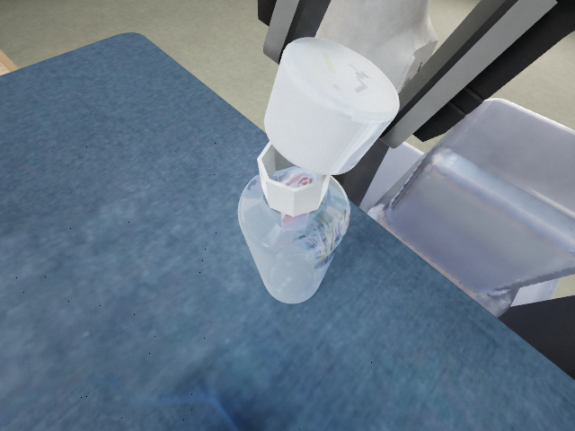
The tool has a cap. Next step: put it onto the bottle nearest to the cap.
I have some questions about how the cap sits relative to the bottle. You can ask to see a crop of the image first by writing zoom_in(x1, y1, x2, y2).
zoom_in(220, 20, 410, 210)
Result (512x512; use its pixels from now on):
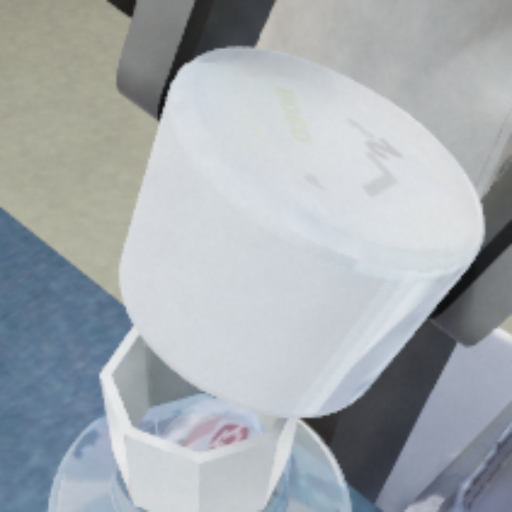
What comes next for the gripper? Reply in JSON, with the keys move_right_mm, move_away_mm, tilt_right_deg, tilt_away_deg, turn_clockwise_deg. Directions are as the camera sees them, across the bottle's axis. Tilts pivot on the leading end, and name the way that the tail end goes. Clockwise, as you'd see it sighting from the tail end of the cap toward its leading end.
{"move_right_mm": -5.4, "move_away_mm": -1.2, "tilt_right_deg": -18, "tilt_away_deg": -4, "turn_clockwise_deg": 0}
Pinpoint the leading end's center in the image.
(249, 316)
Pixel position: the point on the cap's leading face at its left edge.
(118, 271)
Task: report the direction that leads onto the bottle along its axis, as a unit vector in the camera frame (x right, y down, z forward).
[0.00, 0.49, 0.87]
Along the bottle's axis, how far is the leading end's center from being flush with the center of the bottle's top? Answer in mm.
10 mm
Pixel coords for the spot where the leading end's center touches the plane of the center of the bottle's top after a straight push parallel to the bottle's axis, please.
(242, 372)
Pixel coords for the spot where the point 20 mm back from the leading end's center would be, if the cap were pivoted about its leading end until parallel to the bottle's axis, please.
(270, 151)
